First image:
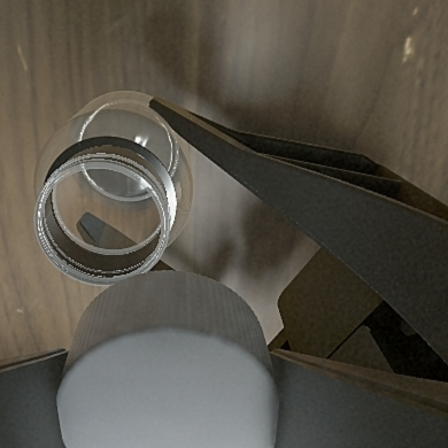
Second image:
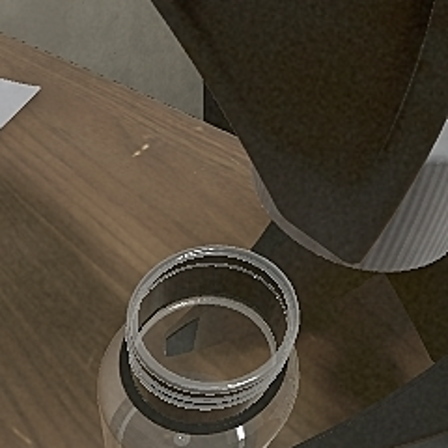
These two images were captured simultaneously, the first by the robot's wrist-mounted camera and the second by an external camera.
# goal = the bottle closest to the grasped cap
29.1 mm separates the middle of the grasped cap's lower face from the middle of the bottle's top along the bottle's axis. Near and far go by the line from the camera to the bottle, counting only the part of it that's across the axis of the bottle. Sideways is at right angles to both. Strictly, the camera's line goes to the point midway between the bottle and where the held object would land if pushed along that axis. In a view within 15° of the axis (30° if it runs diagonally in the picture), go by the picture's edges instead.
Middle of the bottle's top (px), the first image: [101, 228]
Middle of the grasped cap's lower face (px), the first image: [172, 354]
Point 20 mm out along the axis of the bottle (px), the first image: [87, 266]
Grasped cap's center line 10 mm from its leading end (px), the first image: [172, 390]
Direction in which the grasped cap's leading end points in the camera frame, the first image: [0.03, -0.44, 0.90]
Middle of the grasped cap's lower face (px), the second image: [370, 172]
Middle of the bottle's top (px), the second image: [215, 310]
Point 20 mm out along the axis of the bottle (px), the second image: [228, 238]
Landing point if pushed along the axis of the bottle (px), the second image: [326, 292]
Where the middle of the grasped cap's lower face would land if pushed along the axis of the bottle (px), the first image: [172, 281]
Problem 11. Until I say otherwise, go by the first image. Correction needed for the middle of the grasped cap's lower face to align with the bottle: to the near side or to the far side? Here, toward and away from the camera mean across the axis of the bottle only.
Near side
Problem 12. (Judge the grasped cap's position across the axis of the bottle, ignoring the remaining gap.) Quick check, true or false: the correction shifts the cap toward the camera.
True
